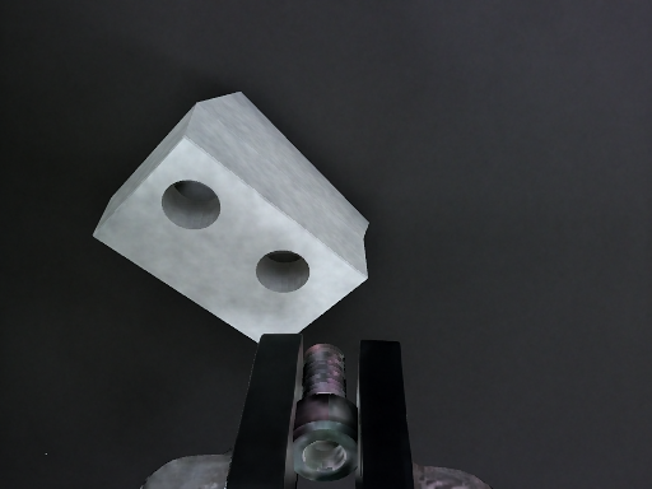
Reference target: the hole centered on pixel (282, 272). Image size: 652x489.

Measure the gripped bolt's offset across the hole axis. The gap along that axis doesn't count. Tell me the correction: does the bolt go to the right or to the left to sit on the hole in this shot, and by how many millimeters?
To the left, 8 millimeters
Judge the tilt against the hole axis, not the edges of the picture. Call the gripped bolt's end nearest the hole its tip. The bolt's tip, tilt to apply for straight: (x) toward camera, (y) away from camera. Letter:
x
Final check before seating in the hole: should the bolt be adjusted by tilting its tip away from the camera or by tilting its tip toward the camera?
It should be adjusted by tilting its tip 8° toward the camera.
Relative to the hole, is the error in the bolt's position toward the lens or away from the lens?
Away from the lens
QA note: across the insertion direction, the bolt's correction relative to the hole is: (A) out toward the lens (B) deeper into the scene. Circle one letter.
A
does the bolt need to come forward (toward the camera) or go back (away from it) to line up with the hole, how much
forward, 4 mm
